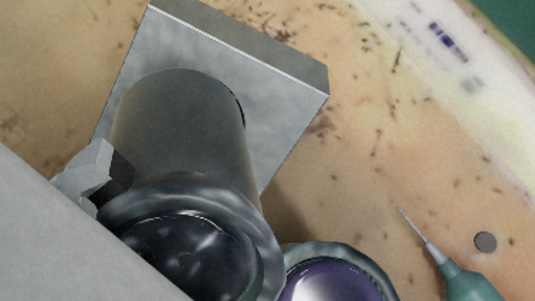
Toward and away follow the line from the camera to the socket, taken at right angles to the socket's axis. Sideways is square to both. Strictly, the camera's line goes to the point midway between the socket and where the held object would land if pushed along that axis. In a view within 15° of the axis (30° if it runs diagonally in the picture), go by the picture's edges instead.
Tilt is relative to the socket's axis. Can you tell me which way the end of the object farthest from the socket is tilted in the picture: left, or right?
Right
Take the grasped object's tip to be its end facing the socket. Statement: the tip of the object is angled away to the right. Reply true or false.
false
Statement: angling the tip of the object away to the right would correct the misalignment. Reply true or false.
true
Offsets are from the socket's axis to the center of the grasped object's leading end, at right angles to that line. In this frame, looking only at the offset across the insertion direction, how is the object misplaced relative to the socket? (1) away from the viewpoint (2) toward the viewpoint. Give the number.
2
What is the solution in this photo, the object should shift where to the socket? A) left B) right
B
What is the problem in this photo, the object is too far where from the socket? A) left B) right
A
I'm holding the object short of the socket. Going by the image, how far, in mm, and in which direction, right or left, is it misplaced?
3.8 mm, left
